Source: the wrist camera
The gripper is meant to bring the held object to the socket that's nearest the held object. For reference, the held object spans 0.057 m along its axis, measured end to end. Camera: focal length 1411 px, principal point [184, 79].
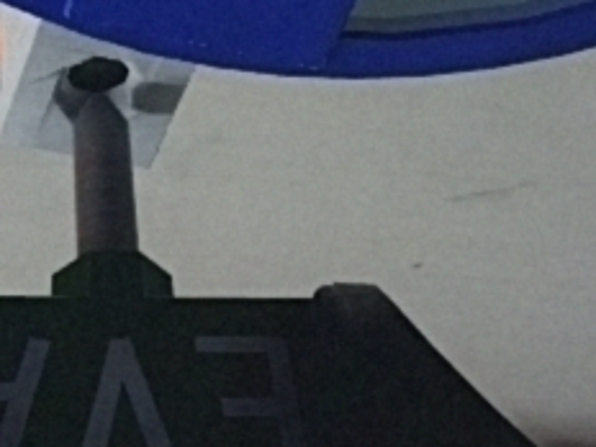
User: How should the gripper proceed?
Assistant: It's lined up and straight, so slide it straight in.
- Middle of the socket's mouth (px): [101, 90]
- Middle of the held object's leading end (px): [99, 98]
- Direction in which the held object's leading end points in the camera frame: [-0.08, -0.64, 0.76]
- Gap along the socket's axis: 0.7 mm
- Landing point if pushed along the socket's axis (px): [98, 94]
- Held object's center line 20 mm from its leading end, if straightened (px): [113, 234]
